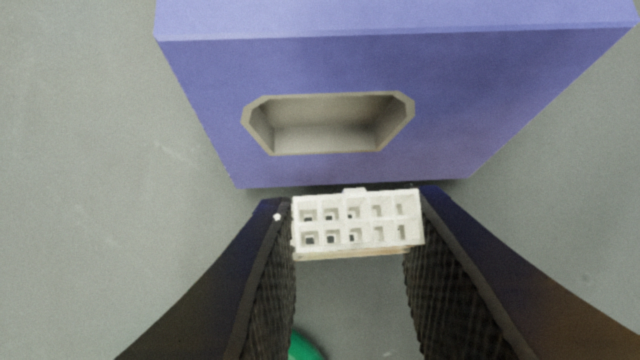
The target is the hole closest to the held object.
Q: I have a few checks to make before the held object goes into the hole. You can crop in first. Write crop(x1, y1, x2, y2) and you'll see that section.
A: crop(150, 30, 480, 360)
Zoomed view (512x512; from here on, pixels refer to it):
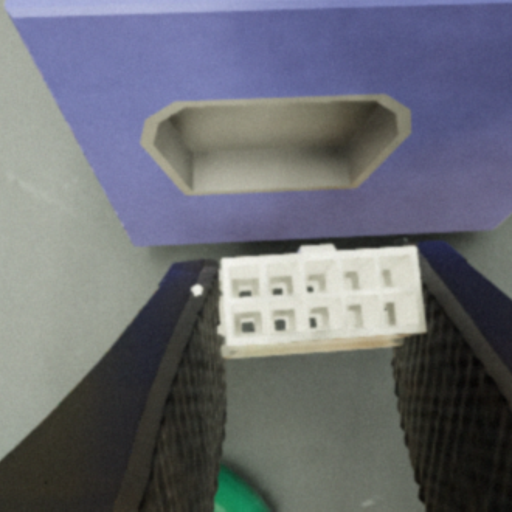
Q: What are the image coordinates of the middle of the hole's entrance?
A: (275, 151)
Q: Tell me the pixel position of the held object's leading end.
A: (307, 259)
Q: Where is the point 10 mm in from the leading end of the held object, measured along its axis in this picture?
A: (314, 336)
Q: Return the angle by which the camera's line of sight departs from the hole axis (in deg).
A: 63°
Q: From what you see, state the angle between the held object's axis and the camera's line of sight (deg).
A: 81°
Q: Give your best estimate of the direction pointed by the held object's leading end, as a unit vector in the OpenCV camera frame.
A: [-0.07, -0.98, 0.21]
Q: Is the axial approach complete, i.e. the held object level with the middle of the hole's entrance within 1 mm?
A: no
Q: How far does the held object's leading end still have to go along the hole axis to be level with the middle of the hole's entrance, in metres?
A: 0.0160 m
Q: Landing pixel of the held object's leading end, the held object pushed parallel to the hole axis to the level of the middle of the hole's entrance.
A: (298, 149)
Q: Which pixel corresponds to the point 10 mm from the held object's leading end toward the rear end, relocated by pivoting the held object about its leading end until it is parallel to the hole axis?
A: (314, 335)
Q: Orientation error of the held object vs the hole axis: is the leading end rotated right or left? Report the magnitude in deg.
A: 0°
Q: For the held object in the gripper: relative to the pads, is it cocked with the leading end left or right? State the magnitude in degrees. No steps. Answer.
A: left, 1°
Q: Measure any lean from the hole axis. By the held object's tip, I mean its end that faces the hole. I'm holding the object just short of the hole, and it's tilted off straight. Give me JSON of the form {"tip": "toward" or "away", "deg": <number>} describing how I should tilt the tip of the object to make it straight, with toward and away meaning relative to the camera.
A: {"tip": "away", "deg": 7}
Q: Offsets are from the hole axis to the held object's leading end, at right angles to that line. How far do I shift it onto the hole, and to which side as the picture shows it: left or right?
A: 3.2 mm to the left
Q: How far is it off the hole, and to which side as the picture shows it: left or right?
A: 3.2 mm to the right
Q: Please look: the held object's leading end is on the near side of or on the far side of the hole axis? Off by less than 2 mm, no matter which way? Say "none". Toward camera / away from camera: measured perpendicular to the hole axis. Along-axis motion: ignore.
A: none
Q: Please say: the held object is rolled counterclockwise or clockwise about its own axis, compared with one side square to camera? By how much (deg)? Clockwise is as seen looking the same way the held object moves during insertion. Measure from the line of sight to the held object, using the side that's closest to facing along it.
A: clockwise, 7°
